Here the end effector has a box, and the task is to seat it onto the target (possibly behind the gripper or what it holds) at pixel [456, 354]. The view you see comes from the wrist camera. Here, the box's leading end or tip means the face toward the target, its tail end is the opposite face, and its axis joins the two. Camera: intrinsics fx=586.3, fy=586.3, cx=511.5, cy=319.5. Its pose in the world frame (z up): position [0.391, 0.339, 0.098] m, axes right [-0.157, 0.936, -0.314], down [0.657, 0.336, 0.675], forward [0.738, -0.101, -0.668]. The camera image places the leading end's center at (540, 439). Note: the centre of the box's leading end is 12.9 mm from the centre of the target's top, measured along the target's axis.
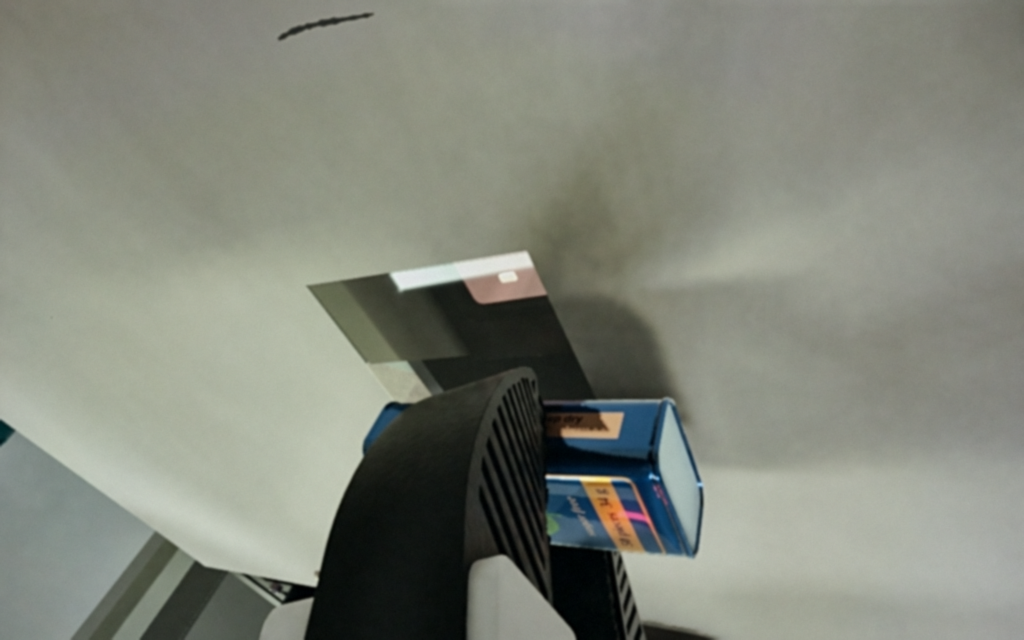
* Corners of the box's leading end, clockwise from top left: (393, 396), (671, 392), (704, 487), (449, 471)
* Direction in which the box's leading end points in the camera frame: [0.32, -0.67, 0.67]
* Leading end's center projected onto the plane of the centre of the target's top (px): (552, 402)
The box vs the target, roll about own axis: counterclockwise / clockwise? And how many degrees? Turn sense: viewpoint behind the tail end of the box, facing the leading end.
0.4 degrees clockwise
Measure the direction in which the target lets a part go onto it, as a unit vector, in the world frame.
[0.00, 0.00, -1.00]
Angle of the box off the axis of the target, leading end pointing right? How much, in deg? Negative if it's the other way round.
0.4
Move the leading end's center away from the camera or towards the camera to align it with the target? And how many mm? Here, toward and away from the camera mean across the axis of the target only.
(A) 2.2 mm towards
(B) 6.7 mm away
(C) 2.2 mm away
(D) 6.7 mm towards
A
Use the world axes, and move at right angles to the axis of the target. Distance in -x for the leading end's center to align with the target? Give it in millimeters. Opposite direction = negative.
5.1
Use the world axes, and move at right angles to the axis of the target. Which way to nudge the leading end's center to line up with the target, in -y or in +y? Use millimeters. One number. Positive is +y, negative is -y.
-29.8
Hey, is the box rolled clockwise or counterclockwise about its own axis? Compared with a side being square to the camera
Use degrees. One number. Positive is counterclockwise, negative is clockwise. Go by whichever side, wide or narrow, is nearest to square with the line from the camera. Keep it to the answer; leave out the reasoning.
32.8
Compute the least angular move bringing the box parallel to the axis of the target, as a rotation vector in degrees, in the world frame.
[0, 0, 0]
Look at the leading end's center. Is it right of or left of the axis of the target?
Right
